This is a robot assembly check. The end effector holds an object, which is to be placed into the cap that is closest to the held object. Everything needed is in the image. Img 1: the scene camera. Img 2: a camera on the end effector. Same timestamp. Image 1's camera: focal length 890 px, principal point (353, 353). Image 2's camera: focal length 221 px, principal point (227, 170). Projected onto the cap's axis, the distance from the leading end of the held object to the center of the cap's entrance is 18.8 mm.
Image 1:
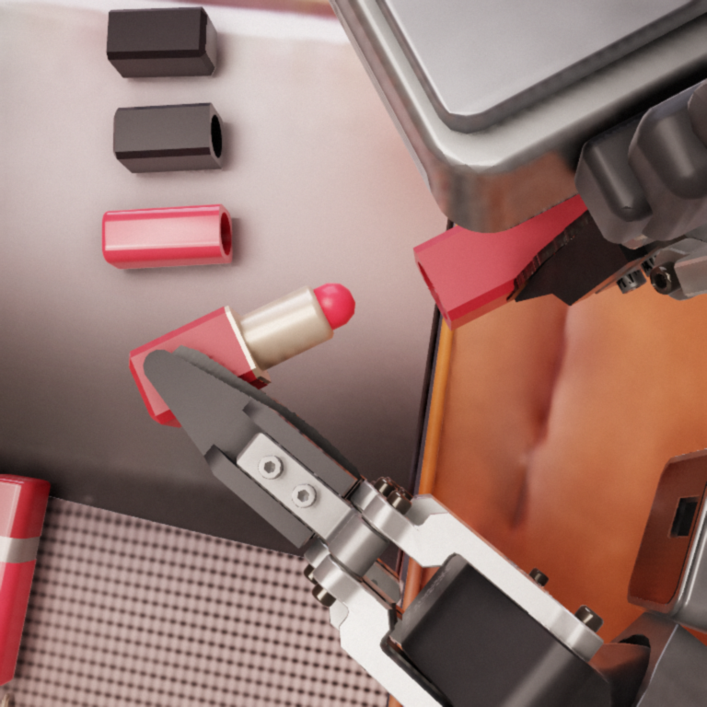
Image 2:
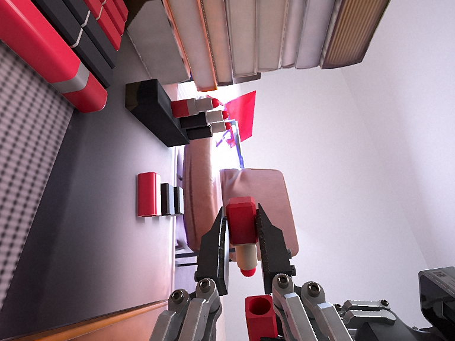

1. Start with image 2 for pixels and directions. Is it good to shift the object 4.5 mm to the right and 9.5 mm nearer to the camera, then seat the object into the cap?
Yes. It's already straight, so go ahead.

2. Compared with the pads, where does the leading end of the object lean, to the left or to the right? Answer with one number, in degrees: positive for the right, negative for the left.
0

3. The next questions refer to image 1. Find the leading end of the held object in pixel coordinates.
(352, 296)

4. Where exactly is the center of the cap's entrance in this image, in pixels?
(432, 290)

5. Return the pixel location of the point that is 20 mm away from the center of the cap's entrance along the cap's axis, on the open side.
(362, 326)

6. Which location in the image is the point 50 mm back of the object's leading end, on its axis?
(180, 378)

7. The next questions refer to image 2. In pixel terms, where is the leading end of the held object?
(248, 275)

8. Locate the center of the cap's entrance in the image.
(259, 305)

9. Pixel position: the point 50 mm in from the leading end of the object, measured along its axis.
(241, 212)

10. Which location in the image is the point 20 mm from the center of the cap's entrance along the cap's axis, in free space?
(255, 281)

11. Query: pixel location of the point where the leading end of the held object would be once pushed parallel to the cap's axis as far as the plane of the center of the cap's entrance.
(251, 297)

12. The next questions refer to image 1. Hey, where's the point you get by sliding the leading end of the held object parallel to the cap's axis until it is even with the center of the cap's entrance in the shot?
(416, 263)

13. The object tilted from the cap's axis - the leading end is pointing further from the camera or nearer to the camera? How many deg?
Further, 1°

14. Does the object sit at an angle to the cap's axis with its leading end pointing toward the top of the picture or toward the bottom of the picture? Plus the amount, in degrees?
Down, 1°

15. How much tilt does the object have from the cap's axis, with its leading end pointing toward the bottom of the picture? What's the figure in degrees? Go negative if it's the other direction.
1
